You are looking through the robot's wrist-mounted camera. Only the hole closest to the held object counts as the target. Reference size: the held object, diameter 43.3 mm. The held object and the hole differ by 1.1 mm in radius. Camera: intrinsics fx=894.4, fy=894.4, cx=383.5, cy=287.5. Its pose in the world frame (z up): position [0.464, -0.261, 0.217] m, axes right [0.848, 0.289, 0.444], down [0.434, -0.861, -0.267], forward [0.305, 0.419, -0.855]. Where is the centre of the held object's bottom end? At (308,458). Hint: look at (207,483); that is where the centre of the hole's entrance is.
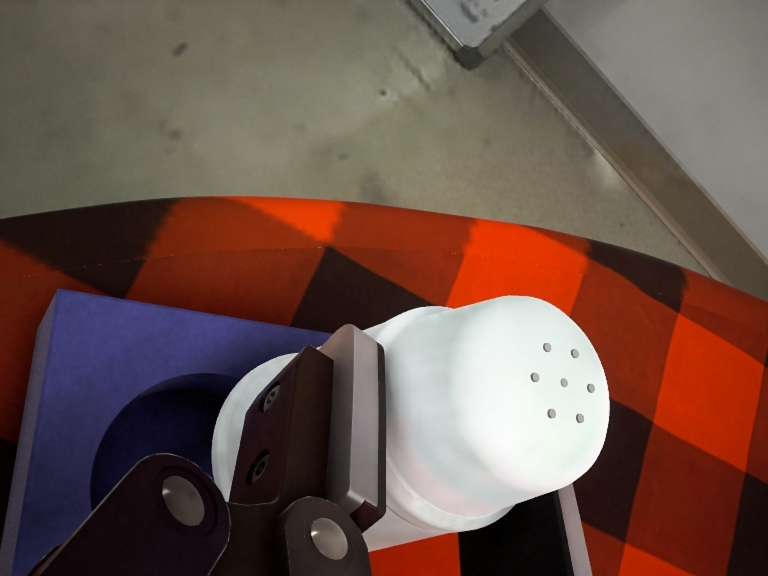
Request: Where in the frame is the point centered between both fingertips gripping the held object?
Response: (419,415)
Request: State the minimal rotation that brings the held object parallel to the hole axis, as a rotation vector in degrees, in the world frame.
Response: [5, -7, 0]
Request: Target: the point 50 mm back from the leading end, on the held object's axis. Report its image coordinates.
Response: (462,413)
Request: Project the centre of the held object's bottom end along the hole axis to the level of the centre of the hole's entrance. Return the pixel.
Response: (295,462)
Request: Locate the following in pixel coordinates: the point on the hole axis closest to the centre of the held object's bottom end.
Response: (218,480)
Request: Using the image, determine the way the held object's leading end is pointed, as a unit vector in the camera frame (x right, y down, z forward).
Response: [-0.56, 0.29, 0.77]
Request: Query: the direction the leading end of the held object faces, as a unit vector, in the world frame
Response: [-0.11, -0.09, -0.99]
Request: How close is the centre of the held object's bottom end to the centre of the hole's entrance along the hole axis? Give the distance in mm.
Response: 8 mm
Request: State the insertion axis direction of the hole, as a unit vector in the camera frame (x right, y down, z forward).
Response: [-0.44, 0.27, 0.86]
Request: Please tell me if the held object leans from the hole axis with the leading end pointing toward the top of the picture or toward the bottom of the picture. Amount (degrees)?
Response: Down, 0.3°
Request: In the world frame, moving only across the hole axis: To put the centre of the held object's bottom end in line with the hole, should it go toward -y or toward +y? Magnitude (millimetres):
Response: -y, 11 mm
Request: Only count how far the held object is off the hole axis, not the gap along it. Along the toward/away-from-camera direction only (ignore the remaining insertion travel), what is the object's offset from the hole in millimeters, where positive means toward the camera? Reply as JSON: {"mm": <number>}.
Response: {"mm": -19}
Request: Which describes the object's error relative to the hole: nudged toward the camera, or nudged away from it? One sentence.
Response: It's nudged away from the camera.
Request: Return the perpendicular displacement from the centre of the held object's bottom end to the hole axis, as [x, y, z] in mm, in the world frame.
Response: [-15.9, -10.9, 0.0]
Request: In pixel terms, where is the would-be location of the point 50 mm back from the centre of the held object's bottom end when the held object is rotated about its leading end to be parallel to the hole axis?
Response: (426,425)
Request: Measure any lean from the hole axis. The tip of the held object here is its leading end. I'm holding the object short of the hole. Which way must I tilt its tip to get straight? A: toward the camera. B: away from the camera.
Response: B
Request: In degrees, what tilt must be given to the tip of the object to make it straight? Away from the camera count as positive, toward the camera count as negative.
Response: +8.4°
